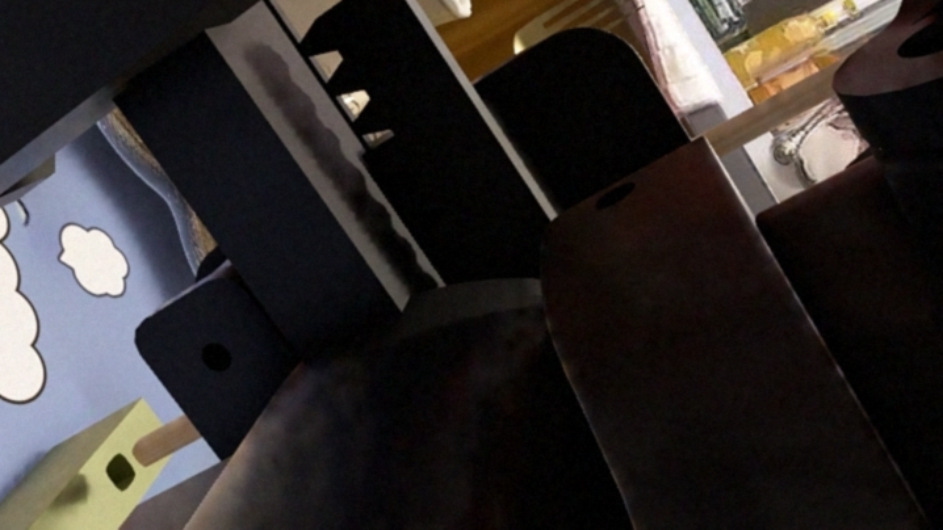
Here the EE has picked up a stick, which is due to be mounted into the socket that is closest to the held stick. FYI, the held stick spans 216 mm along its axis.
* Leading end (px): (142, 453)
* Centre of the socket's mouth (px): (120, 472)
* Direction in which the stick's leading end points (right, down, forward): [-0.81, 0.49, 0.31]
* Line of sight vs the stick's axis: 45°
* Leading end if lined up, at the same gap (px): (170, 445)
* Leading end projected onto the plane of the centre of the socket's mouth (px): (90, 481)
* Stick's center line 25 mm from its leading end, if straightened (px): (221, 410)
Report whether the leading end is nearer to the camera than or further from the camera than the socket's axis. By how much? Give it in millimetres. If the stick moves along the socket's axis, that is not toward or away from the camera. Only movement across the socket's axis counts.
10.6 mm nearer
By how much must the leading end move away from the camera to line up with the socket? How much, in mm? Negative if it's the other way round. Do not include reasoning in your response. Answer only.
+10.6
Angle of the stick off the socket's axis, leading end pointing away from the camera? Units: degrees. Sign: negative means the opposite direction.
+5
